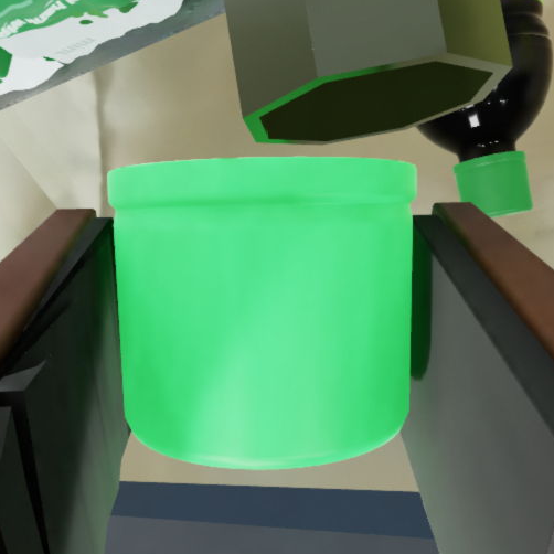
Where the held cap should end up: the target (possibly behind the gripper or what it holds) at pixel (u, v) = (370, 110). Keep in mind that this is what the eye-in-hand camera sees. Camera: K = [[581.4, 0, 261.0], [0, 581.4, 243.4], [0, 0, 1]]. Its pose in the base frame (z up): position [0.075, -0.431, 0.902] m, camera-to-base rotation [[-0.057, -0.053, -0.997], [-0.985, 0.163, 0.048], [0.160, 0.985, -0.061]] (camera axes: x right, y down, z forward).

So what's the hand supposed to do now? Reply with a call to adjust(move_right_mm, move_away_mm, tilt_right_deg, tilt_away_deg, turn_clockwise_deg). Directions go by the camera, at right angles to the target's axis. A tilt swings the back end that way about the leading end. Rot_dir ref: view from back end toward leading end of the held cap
adjust(11.3, -2.9, 9, -6, 0)

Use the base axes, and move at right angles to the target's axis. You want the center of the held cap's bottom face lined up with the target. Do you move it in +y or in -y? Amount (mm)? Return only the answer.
-y, 11.1 mm

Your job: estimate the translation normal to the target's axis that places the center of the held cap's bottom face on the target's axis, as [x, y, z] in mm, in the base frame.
[3.7, -11.1, 0.0]

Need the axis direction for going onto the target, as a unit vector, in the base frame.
[0.00, 0.00, -1.00]

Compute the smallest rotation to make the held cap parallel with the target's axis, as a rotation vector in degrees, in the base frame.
[8, 6, 0]
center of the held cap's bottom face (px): (261, 170)
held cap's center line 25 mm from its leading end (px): (266, 414)
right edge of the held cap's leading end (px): (415, 166)
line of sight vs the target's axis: 76°
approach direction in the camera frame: [-0.16, -0.99, 0.06]
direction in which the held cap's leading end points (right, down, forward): [-0.02, -1.00, -0.05]
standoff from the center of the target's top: 3.3 mm
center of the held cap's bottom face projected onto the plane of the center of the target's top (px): (256, 139)
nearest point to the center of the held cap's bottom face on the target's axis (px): (376, 143)
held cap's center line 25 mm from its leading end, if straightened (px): (302, 419)
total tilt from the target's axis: 10°
